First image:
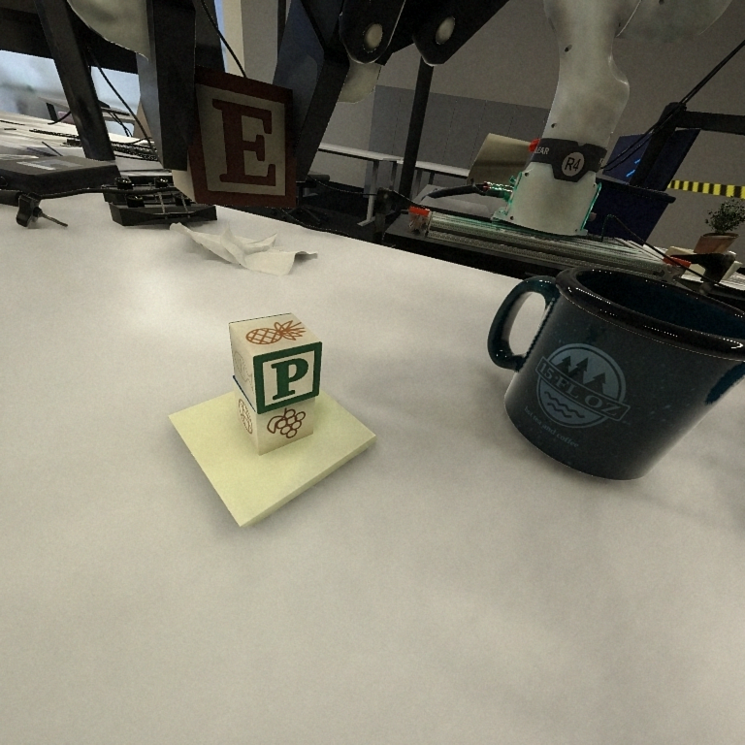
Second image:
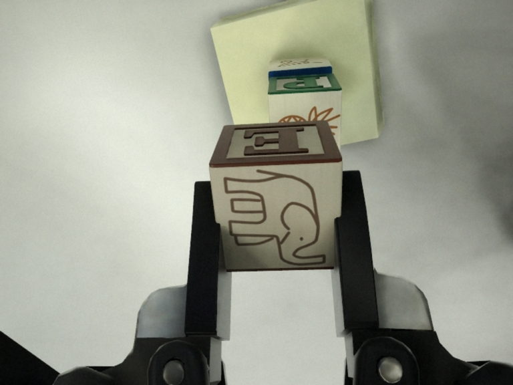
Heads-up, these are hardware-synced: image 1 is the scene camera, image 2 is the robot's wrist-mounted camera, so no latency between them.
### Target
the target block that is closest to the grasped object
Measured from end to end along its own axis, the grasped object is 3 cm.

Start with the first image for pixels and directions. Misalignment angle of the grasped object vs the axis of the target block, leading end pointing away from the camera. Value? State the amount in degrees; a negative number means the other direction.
-1
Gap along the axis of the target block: 50.1 mm
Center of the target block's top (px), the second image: (305,126)
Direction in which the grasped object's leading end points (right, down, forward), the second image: [0.04, -0.45, 0.89]
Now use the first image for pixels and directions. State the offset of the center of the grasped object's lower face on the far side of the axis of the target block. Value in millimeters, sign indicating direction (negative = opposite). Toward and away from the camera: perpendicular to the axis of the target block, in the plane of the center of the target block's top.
-0.2
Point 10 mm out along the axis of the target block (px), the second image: (306,134)
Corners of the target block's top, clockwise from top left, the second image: (267,92), (342,88), (340,158), (271,161)
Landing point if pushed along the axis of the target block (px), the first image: (246,332)
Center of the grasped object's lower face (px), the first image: (234,197)
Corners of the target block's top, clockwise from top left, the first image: (227,322), (292,312), (323,341), (252,357)
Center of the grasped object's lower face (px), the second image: (277,170)
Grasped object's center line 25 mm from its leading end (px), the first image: (226,99)
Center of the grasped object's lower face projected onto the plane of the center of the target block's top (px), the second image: (278,119)
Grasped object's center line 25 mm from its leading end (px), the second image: (277,210)
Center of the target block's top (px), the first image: (275,332)
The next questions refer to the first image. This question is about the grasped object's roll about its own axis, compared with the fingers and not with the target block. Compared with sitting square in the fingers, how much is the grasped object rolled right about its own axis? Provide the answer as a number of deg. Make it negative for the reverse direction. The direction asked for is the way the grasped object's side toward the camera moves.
-1
